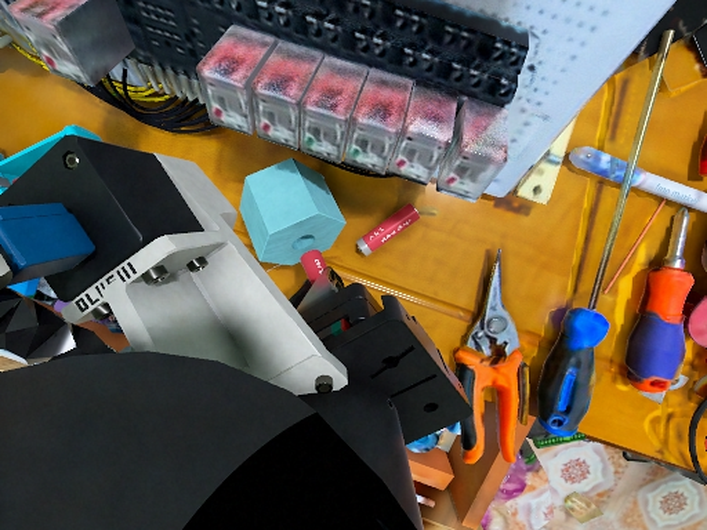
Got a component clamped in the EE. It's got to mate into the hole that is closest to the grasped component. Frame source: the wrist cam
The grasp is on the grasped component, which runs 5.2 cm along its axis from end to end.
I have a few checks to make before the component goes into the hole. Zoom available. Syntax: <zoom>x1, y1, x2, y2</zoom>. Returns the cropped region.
<zoom>250, 200, 390, 340</zoom>
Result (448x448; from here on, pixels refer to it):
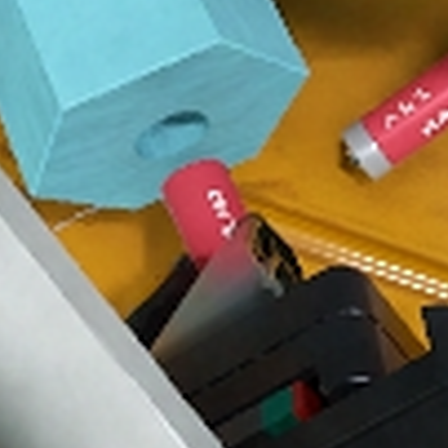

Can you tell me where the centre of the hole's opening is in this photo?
[172, 135]

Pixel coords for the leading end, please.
[191, 174]

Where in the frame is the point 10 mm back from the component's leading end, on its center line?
[210, 215]

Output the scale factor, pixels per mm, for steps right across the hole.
5.0

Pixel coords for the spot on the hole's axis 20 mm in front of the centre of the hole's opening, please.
[210, 220]

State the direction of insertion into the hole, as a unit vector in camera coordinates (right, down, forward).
[-0.42, -0.84, 0.33]

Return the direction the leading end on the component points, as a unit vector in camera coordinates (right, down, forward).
[-0.43, -0.85, 0.31]

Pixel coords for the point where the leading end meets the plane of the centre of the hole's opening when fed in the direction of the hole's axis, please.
[181, 153]

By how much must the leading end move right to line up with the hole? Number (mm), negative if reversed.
0

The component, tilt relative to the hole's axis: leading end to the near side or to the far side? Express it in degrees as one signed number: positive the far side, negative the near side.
-2

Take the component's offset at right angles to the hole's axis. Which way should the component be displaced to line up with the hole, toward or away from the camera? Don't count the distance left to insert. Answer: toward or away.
toward

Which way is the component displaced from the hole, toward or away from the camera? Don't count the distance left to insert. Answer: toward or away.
away

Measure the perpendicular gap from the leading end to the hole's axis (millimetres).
9
